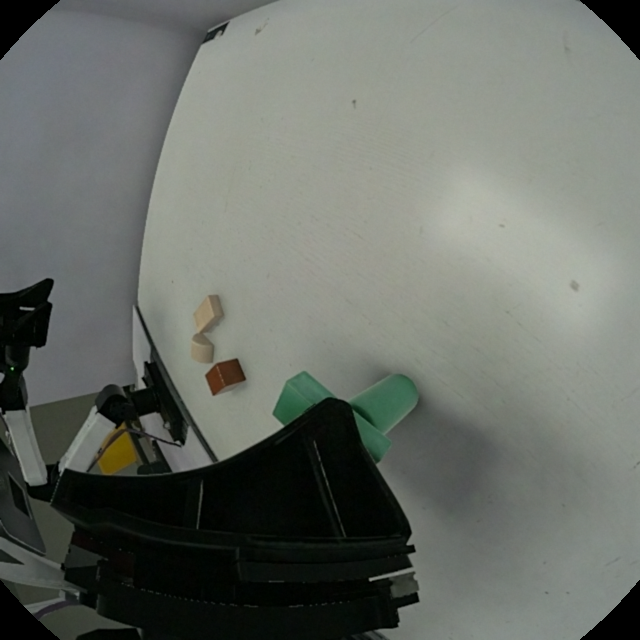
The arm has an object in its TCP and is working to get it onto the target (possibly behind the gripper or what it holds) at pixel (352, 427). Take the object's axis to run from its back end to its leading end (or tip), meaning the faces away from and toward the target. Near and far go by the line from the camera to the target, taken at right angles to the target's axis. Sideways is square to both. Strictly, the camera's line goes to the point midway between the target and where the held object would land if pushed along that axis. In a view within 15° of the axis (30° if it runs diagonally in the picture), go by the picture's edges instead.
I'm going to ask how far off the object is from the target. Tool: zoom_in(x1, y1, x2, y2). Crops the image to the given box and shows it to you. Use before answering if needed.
zoom_in(270, 340, 440, 510)
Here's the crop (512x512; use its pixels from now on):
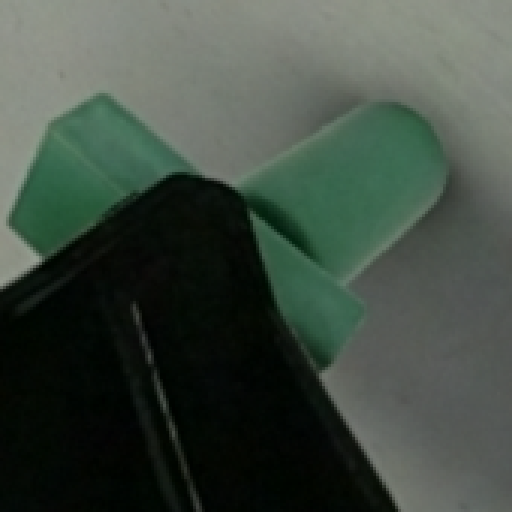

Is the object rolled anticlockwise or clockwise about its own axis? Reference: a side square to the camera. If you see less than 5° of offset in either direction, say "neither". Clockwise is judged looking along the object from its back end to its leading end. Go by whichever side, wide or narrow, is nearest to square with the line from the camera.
anticlockwise

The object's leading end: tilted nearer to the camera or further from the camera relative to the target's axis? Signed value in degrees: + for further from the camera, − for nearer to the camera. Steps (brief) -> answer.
If it were straight, the object would be seen about 46° from end-on
It's seen about 46° from end-on
Its back end leans 46 - 46 = 0°
Answer: 0

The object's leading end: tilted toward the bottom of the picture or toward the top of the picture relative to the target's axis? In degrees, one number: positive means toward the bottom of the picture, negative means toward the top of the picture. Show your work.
Leading end at (200, 244)
10 mm back along its center line: (170, 273)
If it were straight, that would be at (165, 266)
The difference has a component of 8.3 px toward the bottom of the picture
At about 5.69 px/mm, that's 8.3 / 5.69 = 1.5 mm
Its back end leans asin(1.5 / 10) = 9° that way, so its leading end points toward the top of the picture
Answer: -9
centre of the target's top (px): (249, 263)
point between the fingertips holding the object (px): (113, 234)
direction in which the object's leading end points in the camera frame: [0.57, -0.24, 0.79]
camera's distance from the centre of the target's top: 16.6 cm
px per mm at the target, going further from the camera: 3.8
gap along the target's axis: 9.5 mm
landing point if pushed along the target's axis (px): (231, 225)
